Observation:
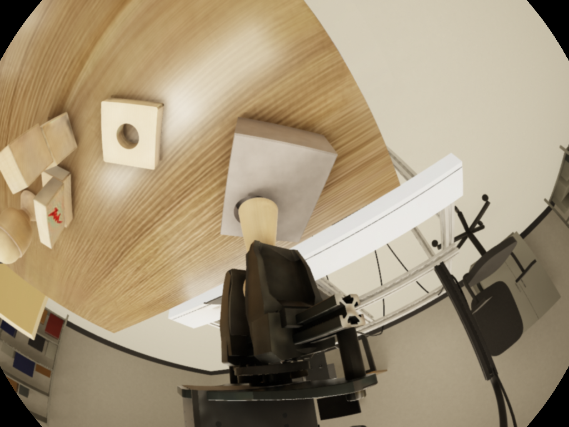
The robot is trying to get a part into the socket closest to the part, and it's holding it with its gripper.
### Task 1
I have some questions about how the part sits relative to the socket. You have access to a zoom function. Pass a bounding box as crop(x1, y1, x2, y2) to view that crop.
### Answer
crop(220, 150, 320, 250)
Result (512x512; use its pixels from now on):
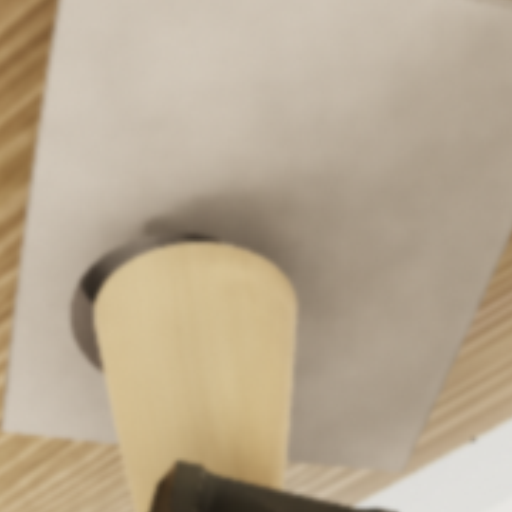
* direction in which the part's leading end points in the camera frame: [-0.12, -0.76, 0.64]
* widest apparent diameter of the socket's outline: 209 px
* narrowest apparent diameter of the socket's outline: 160 px

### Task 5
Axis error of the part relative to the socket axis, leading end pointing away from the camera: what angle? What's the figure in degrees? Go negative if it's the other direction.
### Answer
-8.8

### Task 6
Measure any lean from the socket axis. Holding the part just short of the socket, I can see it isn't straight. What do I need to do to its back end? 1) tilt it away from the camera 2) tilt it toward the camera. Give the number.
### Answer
2
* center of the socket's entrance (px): [175, 318]

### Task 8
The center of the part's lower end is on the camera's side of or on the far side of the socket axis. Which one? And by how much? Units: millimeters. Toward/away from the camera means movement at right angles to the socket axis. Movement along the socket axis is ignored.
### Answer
camera's side, 4.8 mm

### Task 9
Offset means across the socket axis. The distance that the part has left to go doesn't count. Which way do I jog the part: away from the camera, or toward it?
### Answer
away

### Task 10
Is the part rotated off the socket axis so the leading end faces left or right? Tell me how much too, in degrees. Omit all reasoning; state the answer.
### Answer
left, 0.4 degrees
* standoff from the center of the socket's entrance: 4.7 mm
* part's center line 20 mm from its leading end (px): [204, 451]
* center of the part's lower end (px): [195, 312]
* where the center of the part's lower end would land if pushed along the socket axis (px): [194, 287]
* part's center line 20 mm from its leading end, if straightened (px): [202, 433]
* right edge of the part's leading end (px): [296, 307]
